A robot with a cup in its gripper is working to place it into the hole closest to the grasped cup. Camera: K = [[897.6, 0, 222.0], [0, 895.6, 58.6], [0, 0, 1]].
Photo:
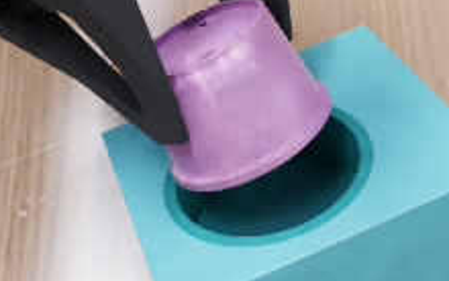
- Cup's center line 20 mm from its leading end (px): (225, 87)
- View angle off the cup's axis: 65 deg
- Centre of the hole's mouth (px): (266, 167)
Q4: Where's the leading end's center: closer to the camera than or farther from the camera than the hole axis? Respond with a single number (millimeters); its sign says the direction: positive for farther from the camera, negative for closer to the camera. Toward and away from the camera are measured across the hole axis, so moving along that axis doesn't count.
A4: 6.1
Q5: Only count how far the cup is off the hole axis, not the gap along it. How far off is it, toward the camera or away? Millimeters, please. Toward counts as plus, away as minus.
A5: -6.1 mm
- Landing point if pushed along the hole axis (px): (259, 157)
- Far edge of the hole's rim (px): (249, 114)
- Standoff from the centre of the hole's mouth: 10.5 mm
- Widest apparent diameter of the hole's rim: 190 px
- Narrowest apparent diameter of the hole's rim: 121 px
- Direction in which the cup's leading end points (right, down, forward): [0.46, 0.82, 0.34]
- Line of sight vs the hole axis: 51 deg
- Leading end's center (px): (251, 135)
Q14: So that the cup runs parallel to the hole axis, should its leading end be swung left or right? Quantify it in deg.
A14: 11 deg left
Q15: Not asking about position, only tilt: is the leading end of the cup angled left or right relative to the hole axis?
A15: Right
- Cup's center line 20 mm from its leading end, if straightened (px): (236, 89)
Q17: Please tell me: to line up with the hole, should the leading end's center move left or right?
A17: Right
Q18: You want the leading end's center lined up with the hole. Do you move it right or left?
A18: Right
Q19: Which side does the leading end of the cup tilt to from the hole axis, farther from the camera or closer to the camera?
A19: Closer
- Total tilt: 15 deg
